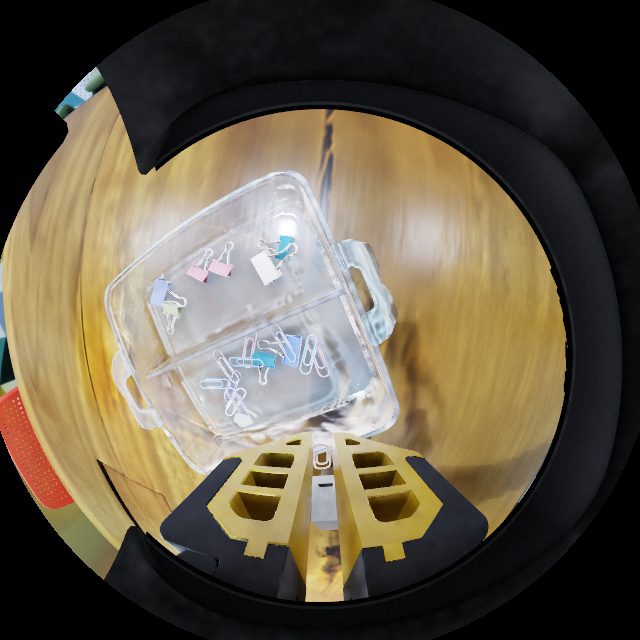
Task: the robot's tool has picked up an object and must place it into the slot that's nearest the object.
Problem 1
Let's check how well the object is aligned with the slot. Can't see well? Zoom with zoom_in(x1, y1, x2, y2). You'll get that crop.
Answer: zoom_in(280, 420, 380, 520)
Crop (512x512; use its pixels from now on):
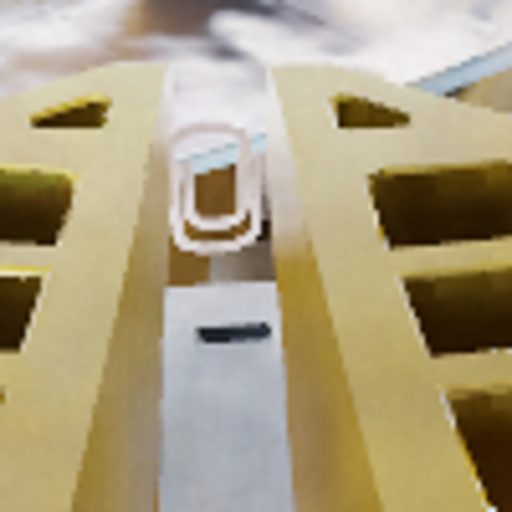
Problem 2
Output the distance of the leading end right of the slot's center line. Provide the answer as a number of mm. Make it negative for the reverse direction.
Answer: 1.8
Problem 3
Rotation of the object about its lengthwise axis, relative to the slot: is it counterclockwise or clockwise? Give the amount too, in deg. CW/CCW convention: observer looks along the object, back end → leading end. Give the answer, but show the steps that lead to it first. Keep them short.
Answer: Across its leading end, its midline runs from (186, 252) to (249, 245)
Matched to the slot, that would run from (186, 249) to (249, 248)
So it's rolled about 6° counterclockwise
Final answer: 6° counterclockwise
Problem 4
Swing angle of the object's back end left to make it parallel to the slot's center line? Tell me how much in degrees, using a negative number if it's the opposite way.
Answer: 6
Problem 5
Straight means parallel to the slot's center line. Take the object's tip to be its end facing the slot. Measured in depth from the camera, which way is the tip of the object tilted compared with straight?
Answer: Away from the camera
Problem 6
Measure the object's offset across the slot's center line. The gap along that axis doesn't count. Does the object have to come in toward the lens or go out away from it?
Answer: out
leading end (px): (218, 249)
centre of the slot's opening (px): (231, 333)
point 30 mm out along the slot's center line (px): (193, 238)
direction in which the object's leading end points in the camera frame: [0.02, 0.83, 0.55]
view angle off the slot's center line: 21°
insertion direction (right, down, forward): [0.14, 0.86, 0.49]
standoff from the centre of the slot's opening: 32.7 mm
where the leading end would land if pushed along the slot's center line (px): (255, 351)
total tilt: 8°
